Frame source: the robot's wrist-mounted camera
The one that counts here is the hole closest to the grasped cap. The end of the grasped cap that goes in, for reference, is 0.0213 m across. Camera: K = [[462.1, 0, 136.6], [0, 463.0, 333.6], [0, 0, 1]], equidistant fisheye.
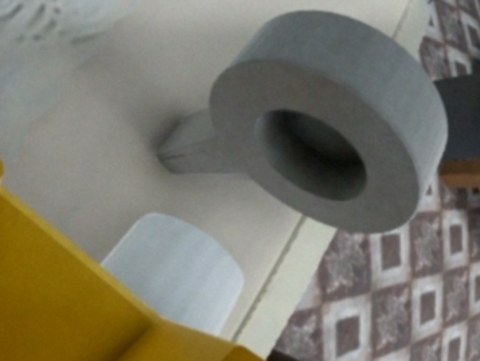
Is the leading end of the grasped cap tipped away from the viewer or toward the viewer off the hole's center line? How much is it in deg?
5° away
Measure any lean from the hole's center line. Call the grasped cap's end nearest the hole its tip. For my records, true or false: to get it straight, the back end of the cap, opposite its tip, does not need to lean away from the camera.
False
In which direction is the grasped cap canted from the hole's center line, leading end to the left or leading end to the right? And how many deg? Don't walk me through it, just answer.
1° left
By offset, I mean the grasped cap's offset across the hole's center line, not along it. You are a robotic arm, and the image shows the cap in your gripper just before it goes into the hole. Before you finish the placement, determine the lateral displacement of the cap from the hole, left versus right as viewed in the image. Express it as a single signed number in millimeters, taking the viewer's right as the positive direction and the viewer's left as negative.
-8 mm
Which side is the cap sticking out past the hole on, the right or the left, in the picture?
left
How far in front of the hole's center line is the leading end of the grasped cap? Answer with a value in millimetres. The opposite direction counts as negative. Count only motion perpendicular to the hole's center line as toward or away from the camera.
-3
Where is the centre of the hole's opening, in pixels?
[309, 157]
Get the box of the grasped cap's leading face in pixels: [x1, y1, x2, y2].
[141, 209, 246, 289]
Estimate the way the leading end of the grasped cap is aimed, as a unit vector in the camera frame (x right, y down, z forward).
[0.55, -0.82, 0.16]
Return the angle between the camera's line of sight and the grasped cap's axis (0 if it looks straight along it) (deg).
68
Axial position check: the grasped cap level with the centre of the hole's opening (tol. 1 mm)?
no
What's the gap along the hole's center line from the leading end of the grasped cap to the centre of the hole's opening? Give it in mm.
25 mm
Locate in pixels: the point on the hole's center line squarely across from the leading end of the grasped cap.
[235, 272]
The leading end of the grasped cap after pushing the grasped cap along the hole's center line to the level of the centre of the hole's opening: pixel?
[267, 142]
